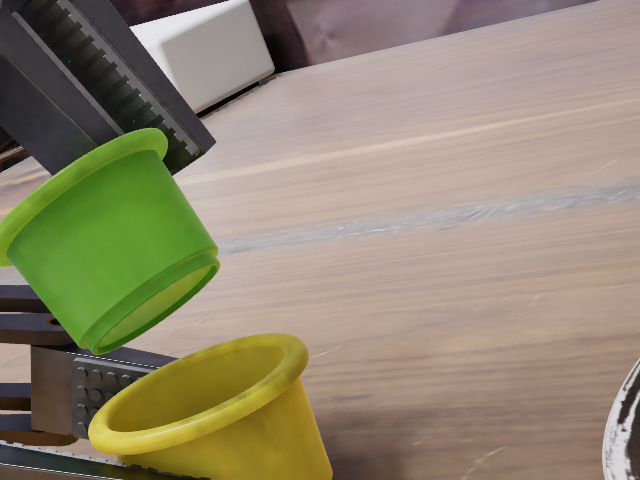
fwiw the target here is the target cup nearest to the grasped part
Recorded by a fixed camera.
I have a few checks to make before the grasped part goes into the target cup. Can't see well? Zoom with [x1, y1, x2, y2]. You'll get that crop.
[0, 130, 350, 480]
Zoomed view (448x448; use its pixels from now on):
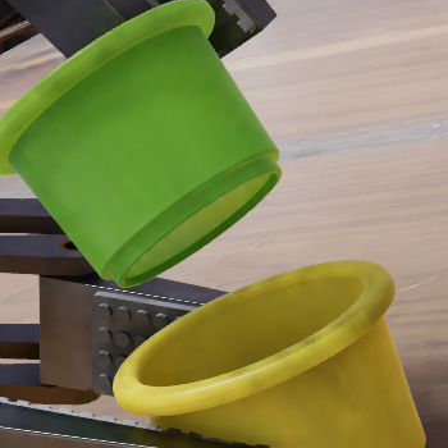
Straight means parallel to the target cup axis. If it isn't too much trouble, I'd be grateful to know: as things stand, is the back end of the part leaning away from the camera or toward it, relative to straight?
Away
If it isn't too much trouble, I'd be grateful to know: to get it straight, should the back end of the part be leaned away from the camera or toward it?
Toward
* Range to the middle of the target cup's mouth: 47.7 cm
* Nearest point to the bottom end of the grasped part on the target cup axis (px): [208, 228]
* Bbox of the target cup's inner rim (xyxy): [136, 269, 363, 385]
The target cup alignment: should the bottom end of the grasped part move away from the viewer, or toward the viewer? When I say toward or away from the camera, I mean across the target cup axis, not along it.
Toward
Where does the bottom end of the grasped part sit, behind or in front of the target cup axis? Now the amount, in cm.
Behind, 0.1 cm
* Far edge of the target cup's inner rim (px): [237, 296]
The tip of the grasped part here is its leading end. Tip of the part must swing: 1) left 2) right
1
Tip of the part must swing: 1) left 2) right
1
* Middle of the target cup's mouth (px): [250, 325]
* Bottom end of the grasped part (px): [201, 229]
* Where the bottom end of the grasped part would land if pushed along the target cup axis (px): [243, 326]
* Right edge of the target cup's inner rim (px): [363, 276]
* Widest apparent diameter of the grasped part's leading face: 201 px
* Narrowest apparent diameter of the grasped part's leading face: 33 px
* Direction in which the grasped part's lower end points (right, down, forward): [0.59, 0.80, -0.14]
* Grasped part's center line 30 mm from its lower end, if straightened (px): [137, 80]
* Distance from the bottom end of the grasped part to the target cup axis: 0.2 cm
